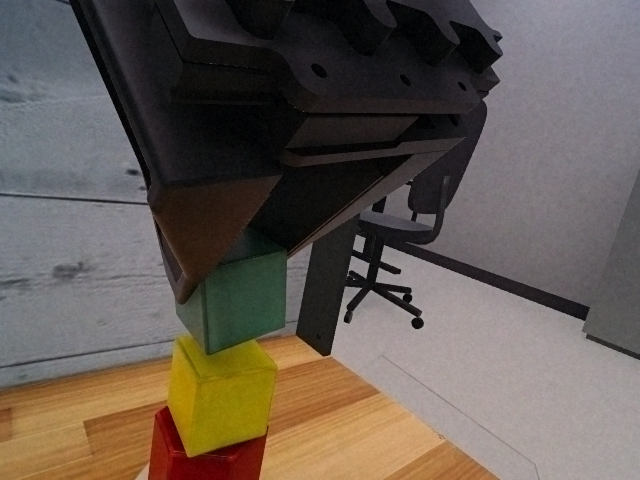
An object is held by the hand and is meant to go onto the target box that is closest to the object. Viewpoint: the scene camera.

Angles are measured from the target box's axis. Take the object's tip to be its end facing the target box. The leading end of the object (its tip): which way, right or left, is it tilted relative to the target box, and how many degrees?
Right, 9°
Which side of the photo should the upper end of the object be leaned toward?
The right.
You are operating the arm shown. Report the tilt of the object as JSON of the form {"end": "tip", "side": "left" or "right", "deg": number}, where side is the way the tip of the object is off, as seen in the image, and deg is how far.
{"end": "tip", "side": "right", "deg": 9}
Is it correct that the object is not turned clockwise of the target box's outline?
Yes
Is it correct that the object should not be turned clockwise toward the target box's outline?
No
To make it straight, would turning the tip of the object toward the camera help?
Yes
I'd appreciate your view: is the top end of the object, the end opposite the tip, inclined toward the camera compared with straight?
Yes
